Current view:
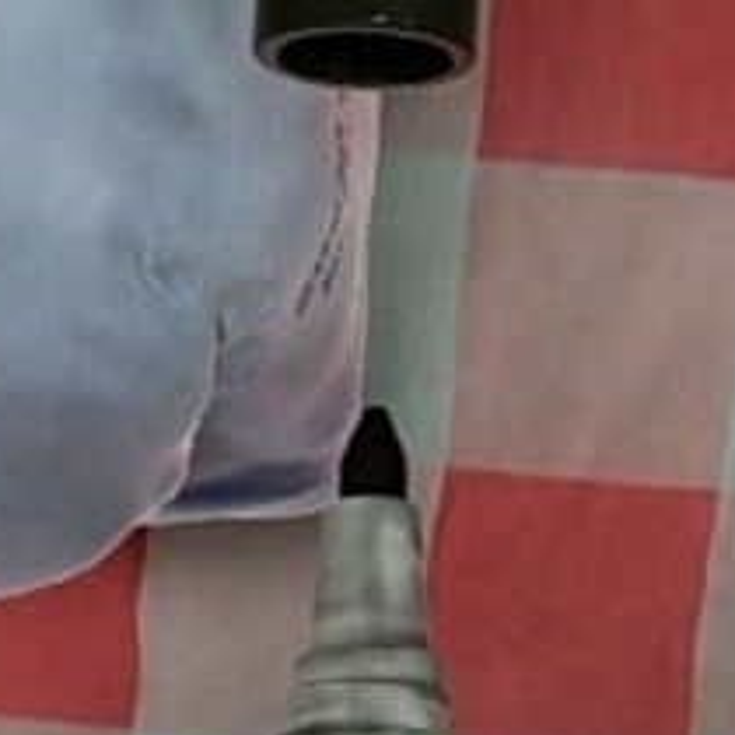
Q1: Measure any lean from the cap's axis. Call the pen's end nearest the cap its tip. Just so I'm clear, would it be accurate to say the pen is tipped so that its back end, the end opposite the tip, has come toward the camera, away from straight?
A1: Yes

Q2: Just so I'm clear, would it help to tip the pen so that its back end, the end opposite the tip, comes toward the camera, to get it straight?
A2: No

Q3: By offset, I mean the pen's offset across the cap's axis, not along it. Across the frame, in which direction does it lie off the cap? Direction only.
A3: right

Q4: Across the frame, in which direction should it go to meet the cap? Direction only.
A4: left
